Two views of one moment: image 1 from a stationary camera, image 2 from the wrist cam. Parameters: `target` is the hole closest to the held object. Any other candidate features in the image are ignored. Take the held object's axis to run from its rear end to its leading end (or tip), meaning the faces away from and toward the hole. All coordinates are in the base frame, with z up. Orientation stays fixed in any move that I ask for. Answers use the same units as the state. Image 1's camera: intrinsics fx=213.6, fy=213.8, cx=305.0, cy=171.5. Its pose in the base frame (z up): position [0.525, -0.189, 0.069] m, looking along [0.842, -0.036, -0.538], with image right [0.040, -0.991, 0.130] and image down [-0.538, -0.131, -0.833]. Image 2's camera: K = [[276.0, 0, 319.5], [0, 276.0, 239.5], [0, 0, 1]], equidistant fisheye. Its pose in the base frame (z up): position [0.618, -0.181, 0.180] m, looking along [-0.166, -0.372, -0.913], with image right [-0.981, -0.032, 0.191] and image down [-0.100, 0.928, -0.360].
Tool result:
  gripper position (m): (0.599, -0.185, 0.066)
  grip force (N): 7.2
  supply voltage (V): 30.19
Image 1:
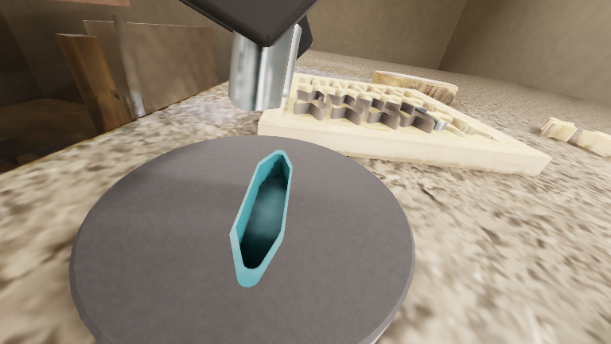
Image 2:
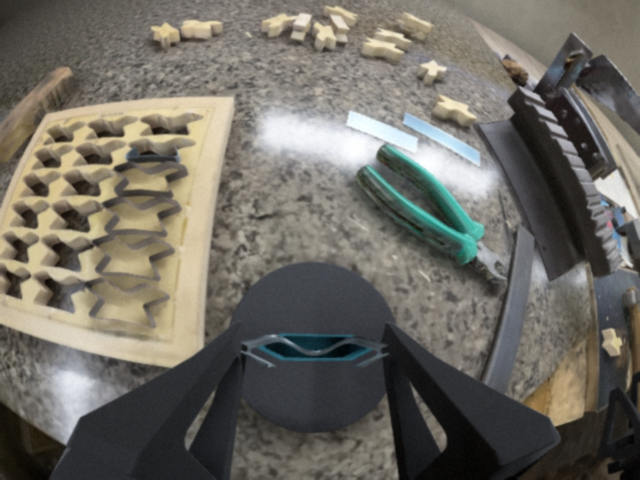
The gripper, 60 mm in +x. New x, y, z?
(0.659, -0.185, 0.066)
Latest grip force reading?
7.2 N
